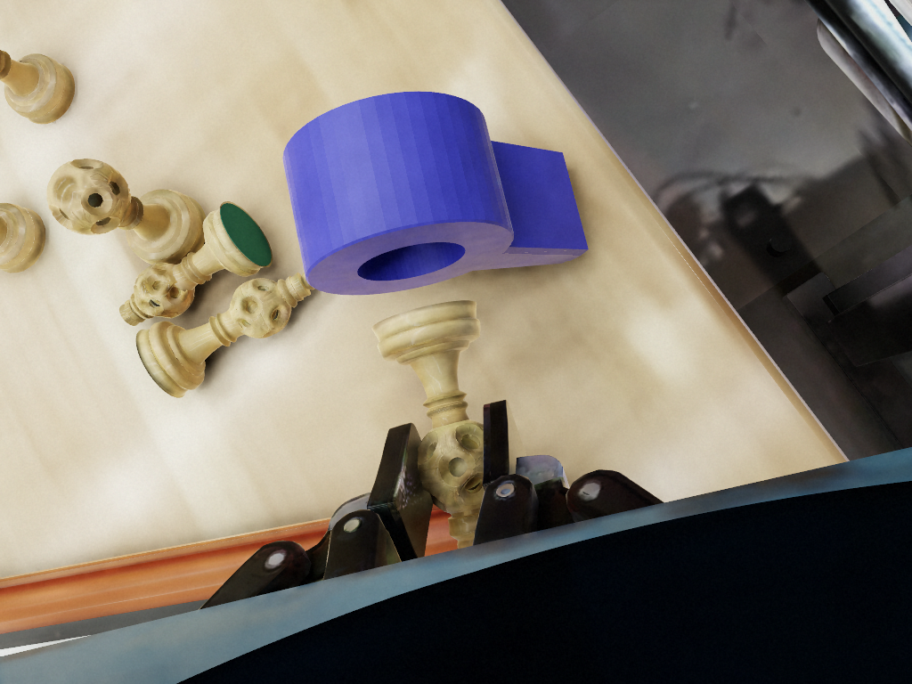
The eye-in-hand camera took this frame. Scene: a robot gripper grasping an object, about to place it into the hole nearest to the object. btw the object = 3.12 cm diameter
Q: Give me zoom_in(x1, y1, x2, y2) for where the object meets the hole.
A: zoom_in(120, 150, 570, 600)
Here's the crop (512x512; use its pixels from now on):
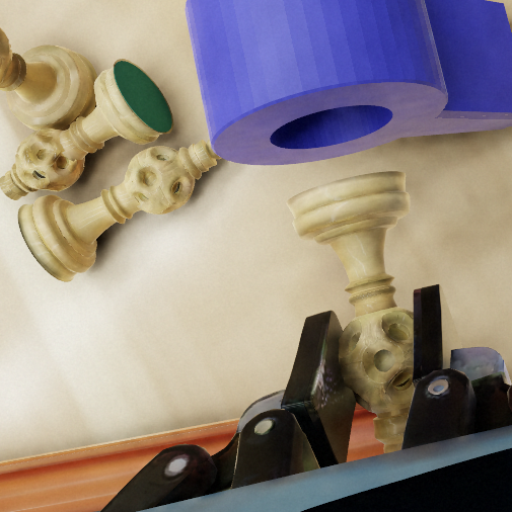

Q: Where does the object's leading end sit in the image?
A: [346, 189]

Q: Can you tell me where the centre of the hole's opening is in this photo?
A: [331, 128]

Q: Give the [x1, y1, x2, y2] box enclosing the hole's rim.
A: [270, 105, 392, 149]

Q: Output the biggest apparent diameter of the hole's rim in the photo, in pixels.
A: 125

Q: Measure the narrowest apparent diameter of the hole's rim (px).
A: 36

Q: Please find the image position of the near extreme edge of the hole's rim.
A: [327, 109]

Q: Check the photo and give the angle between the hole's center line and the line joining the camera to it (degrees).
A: 73.6

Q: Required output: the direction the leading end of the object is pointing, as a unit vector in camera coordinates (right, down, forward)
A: [-0.24, -0.96, 0.13]

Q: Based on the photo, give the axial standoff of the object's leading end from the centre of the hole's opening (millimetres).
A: 16.2

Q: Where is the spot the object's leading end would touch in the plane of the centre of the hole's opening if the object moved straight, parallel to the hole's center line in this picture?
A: [333, 130]

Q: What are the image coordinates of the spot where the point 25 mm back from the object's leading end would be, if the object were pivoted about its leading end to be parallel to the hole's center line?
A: [367, 285]

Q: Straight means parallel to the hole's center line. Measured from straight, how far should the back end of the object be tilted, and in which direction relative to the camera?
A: 1.8°, toward the camera

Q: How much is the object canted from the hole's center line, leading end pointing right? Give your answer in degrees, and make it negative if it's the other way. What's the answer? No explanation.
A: -1.3

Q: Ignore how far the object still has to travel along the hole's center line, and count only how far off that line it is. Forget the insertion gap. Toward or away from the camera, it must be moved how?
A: Toward the camera

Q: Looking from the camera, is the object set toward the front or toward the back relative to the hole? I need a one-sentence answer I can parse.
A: It is set toward the back.

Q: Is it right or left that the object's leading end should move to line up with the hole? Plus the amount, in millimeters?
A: 0.2 mm left

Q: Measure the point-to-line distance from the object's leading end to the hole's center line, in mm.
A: 1.7
